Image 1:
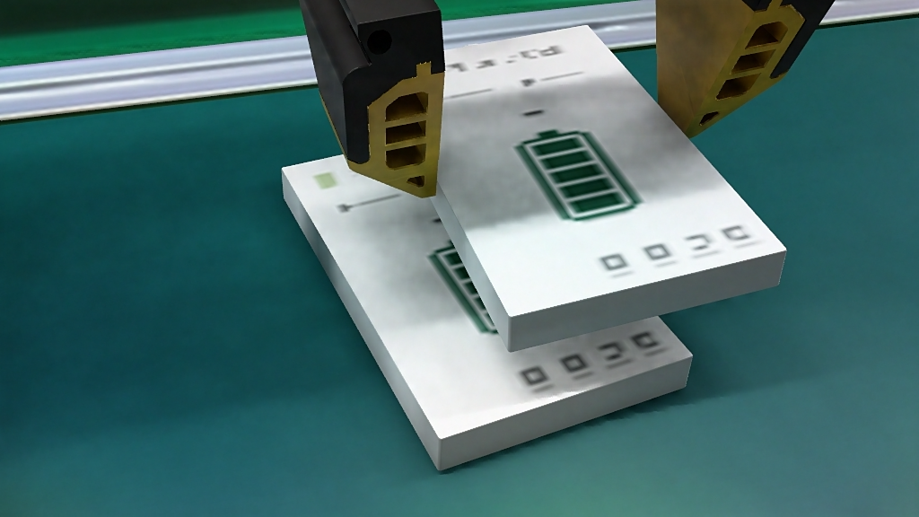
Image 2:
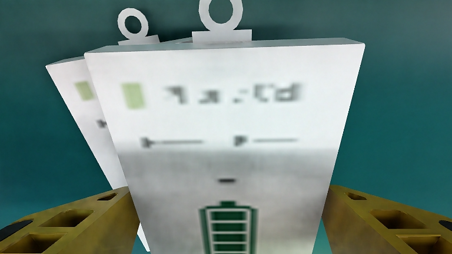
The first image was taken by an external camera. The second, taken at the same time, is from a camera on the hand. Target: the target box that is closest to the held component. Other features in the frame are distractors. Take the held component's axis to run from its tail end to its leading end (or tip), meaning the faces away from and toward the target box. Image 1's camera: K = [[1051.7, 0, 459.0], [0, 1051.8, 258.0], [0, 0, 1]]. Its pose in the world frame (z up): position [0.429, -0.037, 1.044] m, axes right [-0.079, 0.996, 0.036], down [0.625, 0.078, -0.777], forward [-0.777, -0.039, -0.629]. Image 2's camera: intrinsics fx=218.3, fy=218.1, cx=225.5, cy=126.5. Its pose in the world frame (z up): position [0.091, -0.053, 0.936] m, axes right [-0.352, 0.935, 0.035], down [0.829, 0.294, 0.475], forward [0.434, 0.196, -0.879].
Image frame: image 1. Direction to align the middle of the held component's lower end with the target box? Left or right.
left

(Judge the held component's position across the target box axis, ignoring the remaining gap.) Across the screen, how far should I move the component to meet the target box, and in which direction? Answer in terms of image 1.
24.8 mm to the left

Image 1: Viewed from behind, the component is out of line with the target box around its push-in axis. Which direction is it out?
Clockwise

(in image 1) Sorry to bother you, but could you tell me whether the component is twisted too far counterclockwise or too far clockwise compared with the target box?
Clockwise

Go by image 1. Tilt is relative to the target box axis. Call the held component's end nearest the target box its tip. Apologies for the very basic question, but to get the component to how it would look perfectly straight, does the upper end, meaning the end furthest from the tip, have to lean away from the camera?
Yes

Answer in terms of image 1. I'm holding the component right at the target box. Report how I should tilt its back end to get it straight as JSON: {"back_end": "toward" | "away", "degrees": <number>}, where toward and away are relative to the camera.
{"back_end": "away", "degrees": 2}

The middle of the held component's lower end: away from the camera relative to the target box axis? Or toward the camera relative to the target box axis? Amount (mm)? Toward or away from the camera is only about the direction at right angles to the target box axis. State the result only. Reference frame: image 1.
away, 14.7 mm
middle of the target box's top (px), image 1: (467, 252)
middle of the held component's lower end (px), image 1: (553, 179)
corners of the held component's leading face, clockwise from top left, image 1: (376, 95), (585, 56), (779, 286), (508, 354)
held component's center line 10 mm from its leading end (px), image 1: (555, 152)
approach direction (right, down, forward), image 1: [-0.04, 0.78, 0.63]
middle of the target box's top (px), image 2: (176, 172)
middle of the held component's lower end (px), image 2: (228, 190)
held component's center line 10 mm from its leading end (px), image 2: (228, 207)
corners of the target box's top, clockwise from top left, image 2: (42, 64), (227, 32), (256, 237), (146, 252)
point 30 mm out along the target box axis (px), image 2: (164, 218)
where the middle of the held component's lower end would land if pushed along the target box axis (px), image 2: (227, 164)
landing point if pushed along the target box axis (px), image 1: (548, 229)

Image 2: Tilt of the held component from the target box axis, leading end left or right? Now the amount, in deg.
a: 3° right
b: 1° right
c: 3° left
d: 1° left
a
